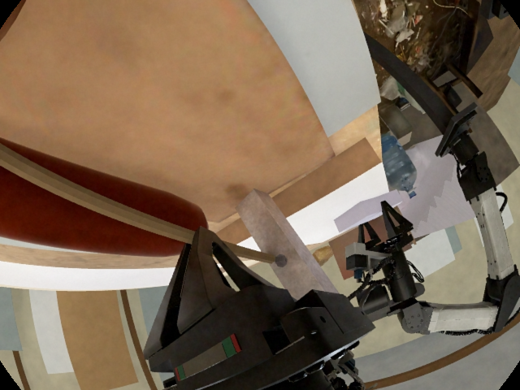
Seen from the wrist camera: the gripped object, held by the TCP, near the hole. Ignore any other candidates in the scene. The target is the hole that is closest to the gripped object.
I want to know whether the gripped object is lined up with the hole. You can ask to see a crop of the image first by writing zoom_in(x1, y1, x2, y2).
zoom_in(230, 210, 330, 310)
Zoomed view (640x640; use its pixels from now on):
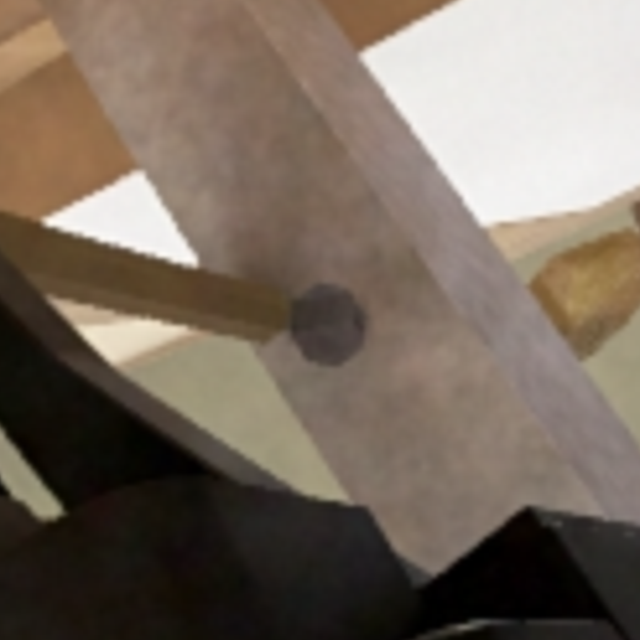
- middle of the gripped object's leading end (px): (262, 314)
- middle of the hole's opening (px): (327, 325)
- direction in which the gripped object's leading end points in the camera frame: [0.58, 0.37, 0.73]
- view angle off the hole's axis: 28°
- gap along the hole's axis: 1.9 mm
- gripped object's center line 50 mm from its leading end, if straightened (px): (51, 347)
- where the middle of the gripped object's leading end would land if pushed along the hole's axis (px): (269, 313)
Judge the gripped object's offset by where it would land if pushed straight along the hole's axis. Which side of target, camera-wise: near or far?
Far.
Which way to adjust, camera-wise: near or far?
Near.
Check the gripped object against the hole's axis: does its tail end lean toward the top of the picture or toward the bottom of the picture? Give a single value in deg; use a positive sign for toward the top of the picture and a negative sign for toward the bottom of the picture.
13
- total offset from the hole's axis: 10.0 mm
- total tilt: 13°
